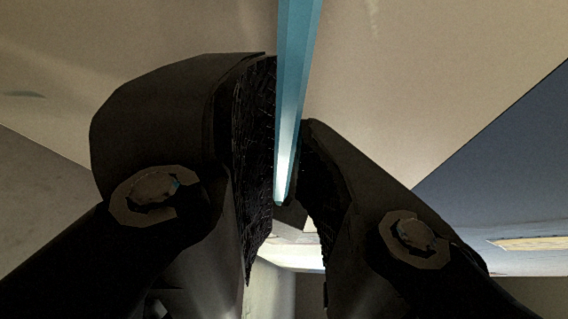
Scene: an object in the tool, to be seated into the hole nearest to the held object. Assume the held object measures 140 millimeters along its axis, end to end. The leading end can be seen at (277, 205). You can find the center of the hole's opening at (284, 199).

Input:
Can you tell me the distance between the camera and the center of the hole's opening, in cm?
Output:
13.4 cm
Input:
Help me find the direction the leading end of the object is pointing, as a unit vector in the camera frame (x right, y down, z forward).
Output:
[-0.06, 0.53, 0.84]
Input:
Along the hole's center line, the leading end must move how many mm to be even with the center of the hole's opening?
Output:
2.6 mm
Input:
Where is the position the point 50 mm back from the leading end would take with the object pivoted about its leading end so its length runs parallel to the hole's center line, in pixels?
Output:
(281, 167)
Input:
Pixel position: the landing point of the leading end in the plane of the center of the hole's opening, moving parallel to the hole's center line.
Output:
(277, 206)
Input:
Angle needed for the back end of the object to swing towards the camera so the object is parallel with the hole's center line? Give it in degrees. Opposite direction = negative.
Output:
+6.5
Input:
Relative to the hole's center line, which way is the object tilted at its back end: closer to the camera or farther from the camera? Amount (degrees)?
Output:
Farther, 6.5°
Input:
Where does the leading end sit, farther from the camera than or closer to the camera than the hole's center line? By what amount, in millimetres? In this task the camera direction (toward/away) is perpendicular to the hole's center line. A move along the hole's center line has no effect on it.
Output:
Closer, 4.5 mm
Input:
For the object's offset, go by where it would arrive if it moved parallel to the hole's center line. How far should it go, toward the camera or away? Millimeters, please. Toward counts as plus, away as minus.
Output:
-4.5 mm
